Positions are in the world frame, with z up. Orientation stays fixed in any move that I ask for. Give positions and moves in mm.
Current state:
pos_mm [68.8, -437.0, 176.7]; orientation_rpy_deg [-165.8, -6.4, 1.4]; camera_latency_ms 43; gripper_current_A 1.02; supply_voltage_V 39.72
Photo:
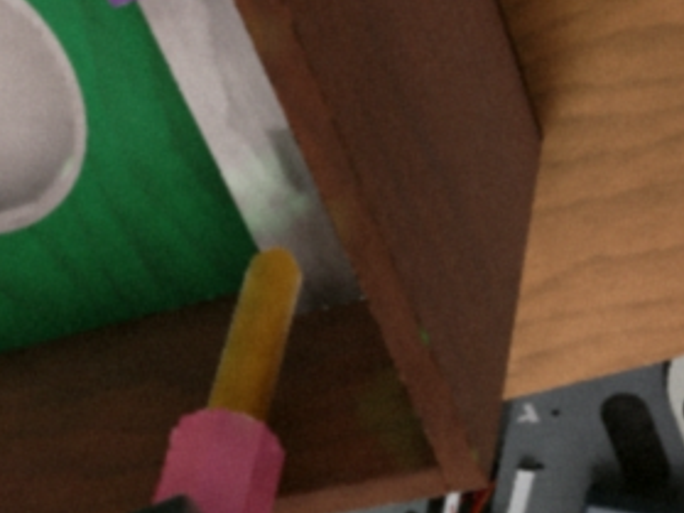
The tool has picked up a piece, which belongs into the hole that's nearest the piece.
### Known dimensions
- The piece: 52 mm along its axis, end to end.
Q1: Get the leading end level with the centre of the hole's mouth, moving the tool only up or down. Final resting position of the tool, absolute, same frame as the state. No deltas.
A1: [68.8, -437.0, 168.9]
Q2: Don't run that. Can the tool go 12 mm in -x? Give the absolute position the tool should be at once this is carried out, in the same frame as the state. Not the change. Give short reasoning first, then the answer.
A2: Now at [68.8, -437.0, 176.7]
Move by [-12.0, 0.0, 0.0]
x: 68.8 - 12.0 = 56.8
y: -437.0 + 0.0 = -437.0
z: 176.7 + 0.0 = 176.7
So: [56.8, -437.0, 176.7]
